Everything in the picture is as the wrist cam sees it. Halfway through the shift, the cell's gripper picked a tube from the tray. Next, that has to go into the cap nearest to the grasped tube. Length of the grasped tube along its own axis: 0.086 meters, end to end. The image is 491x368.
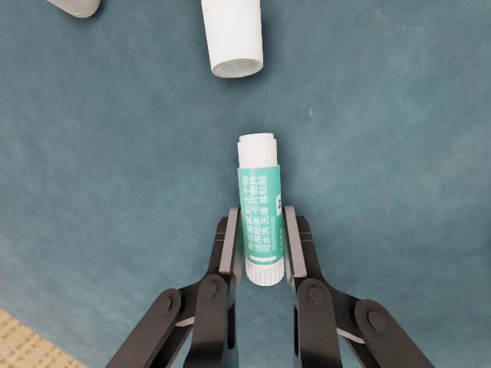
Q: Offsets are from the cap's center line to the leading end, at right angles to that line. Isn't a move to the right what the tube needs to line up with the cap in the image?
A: No
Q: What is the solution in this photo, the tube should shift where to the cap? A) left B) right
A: A
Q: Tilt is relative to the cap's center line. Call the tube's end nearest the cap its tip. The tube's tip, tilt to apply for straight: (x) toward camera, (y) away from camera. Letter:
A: x
